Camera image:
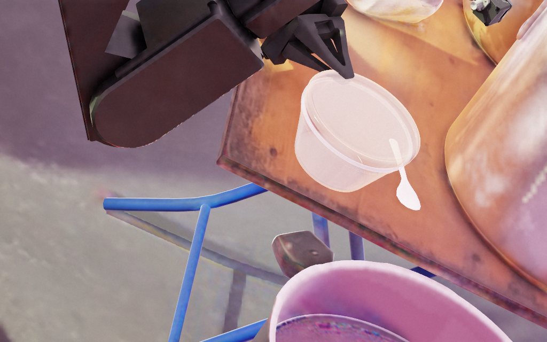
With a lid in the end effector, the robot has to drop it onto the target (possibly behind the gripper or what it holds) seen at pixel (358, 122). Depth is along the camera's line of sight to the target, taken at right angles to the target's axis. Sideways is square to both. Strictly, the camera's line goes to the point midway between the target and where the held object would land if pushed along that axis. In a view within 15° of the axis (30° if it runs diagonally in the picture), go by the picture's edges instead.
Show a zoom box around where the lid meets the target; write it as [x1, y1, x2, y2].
[240, 20, 430, 210]
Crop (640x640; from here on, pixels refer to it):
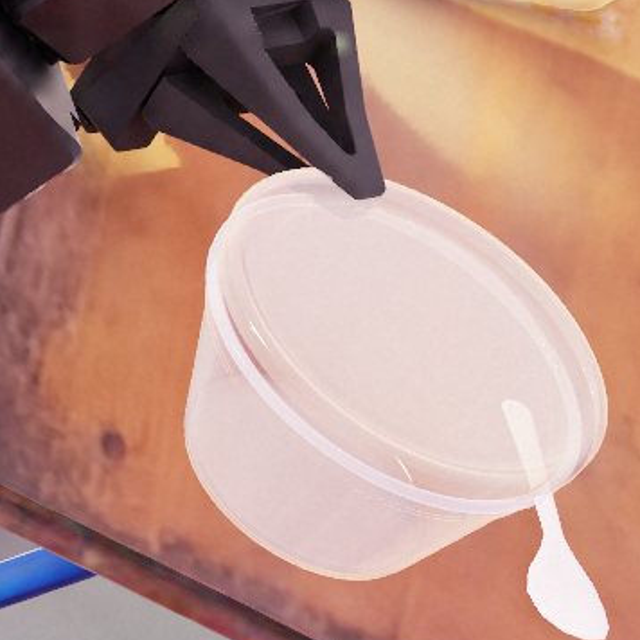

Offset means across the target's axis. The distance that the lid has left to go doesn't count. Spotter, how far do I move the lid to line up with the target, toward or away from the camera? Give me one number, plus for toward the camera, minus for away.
+2 mm

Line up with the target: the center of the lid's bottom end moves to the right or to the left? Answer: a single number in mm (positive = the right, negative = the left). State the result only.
-1

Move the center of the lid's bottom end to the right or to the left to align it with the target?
left

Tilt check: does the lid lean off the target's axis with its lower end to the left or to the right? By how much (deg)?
0°

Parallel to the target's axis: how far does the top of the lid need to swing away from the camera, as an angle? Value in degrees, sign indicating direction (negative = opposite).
0

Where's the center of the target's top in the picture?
(398, 347)

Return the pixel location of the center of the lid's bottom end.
(408, 339)

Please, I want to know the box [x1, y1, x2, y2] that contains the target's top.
[211, 191, 581, 506]

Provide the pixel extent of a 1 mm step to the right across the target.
3.0

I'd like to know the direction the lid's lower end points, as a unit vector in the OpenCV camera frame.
[-0.46, 0.67, 0.59]

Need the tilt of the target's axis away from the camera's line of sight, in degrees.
56

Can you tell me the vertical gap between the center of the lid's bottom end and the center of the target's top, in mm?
3

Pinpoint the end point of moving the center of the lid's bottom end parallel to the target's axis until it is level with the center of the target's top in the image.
(403, 346)
